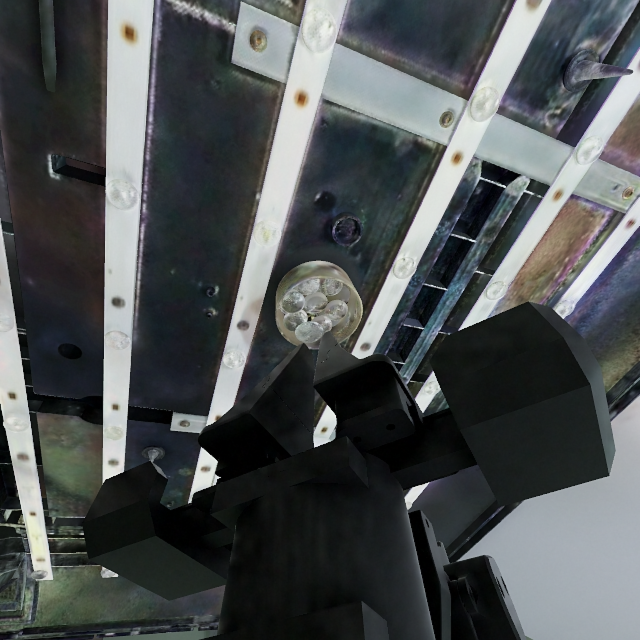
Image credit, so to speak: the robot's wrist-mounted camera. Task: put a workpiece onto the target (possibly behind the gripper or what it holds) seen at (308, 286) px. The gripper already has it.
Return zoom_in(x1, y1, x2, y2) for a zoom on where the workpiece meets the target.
zoom_in(240, 270, 340, 370)
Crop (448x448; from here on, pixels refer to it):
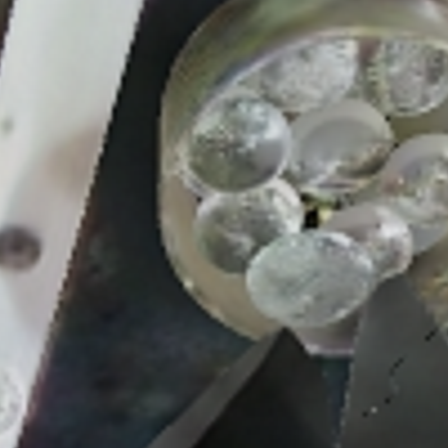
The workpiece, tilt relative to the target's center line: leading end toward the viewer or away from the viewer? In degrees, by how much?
11 deg toward
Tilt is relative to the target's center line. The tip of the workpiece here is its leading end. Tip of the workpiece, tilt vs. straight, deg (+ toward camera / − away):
11°
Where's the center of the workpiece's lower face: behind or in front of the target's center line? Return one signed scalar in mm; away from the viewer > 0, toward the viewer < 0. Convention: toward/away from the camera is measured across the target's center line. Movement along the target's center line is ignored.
+8.1
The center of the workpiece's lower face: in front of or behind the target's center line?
Behind
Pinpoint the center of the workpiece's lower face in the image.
[309, 272]
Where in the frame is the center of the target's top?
[305, 75]
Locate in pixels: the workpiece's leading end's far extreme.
[319, 313]
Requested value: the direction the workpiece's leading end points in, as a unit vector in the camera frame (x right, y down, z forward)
[-0.13, -0.72, 0.68]
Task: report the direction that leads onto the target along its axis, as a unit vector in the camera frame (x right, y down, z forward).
[-0.14, -0.57, 0.81]
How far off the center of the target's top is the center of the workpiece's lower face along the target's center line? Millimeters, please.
33.3 mm
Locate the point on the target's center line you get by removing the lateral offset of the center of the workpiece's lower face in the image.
[337, 212]
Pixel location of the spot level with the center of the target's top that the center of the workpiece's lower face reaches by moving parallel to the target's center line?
[280, 131]
